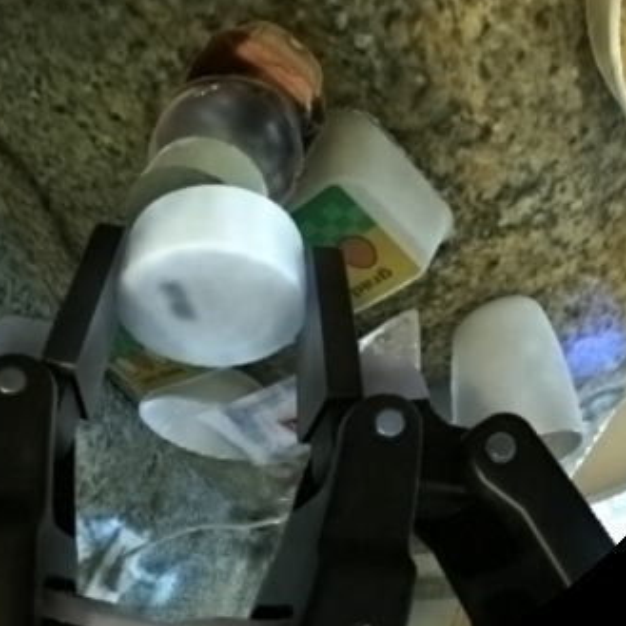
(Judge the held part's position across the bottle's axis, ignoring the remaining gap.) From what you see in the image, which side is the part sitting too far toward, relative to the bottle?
The right

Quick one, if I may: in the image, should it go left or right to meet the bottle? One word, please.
left

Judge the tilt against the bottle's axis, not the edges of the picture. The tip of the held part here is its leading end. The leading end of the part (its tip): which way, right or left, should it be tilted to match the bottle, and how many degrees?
Right, 12°

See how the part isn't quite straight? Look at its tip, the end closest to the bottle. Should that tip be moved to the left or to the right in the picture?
Right

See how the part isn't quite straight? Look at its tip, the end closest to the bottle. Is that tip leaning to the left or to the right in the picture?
Left

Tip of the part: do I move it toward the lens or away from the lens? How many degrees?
Toward the lens, 5°

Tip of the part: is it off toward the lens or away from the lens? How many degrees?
Away from the lens, 5°

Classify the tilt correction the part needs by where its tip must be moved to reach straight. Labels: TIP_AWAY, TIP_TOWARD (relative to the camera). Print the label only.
TIP_TOWARD

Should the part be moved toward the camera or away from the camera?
away from the camera

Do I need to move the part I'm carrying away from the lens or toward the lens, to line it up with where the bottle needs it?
I need to move it away from the lens.
